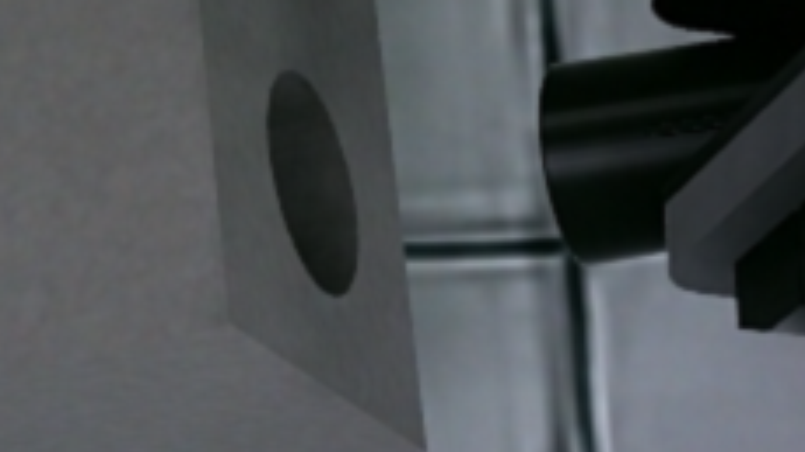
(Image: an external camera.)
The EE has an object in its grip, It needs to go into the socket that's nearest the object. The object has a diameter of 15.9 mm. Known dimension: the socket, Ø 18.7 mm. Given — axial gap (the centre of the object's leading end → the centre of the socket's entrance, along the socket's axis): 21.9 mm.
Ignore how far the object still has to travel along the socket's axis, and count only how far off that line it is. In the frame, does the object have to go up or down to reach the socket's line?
It has to go up in the frame.
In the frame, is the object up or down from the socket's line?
It's down from the line in the frame.
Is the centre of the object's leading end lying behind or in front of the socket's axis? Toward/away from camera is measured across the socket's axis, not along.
in front
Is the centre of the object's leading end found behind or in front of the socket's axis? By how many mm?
3.7 mm in front
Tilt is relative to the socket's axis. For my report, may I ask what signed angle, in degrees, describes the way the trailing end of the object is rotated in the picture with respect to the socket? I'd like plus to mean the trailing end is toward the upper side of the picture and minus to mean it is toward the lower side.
-4°
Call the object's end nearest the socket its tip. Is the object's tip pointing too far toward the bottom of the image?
No
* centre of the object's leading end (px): x=569, y=165
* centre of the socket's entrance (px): x=313, y=183
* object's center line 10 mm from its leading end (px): x=695, y=144
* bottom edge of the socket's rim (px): x=340, y=296
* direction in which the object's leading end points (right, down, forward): [-0.91, 0.17, 0.38]
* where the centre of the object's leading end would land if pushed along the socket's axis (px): x=308, y=226
